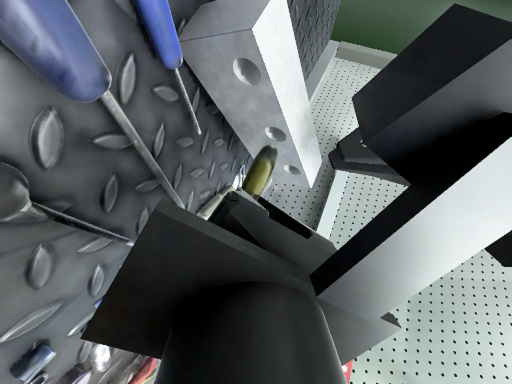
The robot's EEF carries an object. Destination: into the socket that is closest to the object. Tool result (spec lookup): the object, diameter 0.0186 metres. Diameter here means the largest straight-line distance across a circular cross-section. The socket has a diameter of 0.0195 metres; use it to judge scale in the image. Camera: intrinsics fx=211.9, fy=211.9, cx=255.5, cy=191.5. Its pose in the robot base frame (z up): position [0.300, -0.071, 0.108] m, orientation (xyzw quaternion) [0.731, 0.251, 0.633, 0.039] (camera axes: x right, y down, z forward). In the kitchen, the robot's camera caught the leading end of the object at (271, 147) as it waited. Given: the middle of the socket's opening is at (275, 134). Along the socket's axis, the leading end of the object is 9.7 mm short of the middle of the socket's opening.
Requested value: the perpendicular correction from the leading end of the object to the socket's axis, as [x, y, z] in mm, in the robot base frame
[-6.3, 0.0, -0.5]
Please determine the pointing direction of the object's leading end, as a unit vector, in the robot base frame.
[0.03, 1.00, -0.01]
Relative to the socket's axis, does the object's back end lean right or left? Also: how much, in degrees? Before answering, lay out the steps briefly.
Leading end at (271, 147)
30 mm back along its center line: (257, 177)
If it were straight, that would be at (257, 177)
The difference has a component of 0.2 px right
At about 1.21 px/mm, that's 0.2 / 1.21 = 0.2 mm
Its back end leans asin(0.2 / 30) = 0° that way
Final answer: 0 degrees
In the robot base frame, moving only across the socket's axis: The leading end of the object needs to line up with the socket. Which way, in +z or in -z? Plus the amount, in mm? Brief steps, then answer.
Move right ≈ -2.0 mm, along [0.23, 0.00, 0.97]
Move away from the camera ≈ -6.0 mm, along [0.97, 0.00, -0.23]
z: -2.0 × 0.97 + -6.0 × -0.23 = -0.6 mm
Final answer: -z, 0.6 mm
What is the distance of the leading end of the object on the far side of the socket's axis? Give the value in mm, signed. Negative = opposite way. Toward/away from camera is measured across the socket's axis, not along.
+6.0
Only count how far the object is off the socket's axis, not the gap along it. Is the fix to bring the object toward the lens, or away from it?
Toward the lens, 6.0 mm.
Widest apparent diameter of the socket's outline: 23 px
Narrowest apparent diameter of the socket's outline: 12 px
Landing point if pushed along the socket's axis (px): (276, 138)
